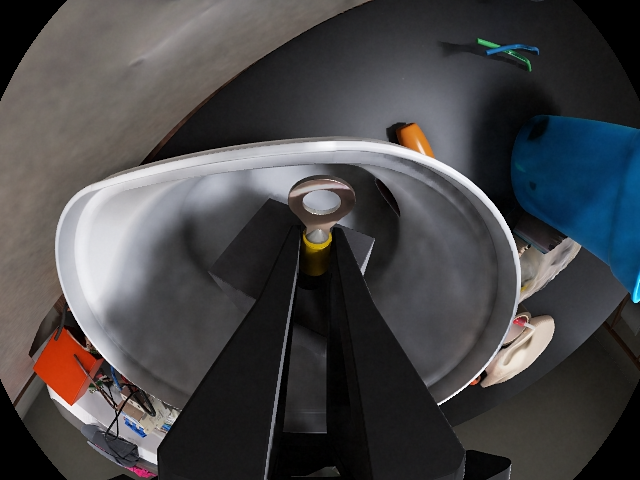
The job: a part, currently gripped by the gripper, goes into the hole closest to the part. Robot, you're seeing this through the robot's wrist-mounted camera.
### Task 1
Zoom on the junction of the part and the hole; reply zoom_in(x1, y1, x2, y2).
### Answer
zoom_in(250, 150, 430, 330)
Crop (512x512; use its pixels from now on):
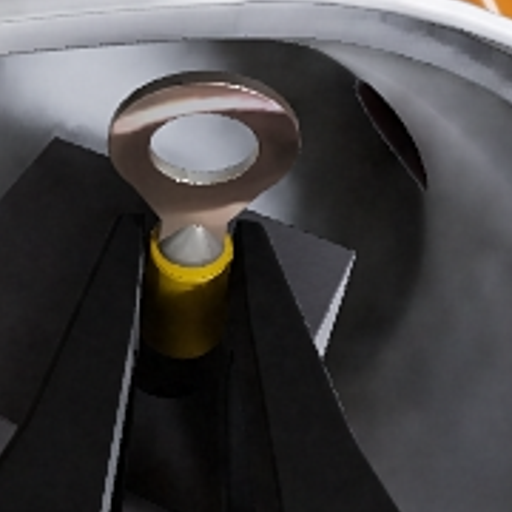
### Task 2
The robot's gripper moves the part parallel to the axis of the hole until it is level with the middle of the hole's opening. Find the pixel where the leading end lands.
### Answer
[182, 340]
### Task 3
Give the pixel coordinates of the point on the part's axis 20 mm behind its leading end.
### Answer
[191, 239]
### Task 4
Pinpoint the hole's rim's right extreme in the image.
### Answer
[224, 345]
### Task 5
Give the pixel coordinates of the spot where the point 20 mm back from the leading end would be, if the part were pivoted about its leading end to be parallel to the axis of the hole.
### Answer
[177, 224]
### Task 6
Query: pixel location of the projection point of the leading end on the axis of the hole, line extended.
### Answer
[169, 326]
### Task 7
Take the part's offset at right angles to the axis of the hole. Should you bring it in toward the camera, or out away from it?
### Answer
In toward the camera
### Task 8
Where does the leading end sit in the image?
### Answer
[181, 317]
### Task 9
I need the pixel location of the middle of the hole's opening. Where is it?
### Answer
[171, 349]
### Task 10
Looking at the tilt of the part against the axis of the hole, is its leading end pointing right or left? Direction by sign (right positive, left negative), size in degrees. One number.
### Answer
-4
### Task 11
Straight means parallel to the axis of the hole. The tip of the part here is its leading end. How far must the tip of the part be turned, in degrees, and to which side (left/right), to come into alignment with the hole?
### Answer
4 degrees, right
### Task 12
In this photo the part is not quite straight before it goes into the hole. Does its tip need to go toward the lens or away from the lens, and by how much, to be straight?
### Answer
Toward the lens, 6°
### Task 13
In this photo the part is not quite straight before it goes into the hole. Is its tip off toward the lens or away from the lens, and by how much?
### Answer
Away from the lens, 6°
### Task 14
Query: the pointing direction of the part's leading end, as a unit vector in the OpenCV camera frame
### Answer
[-0.08, 0.50, 0.86]
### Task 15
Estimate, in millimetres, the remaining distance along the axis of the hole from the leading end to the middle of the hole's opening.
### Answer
6.4 mm
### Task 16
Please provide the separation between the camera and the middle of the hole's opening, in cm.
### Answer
9.7 cm
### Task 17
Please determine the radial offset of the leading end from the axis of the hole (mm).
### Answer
2.2
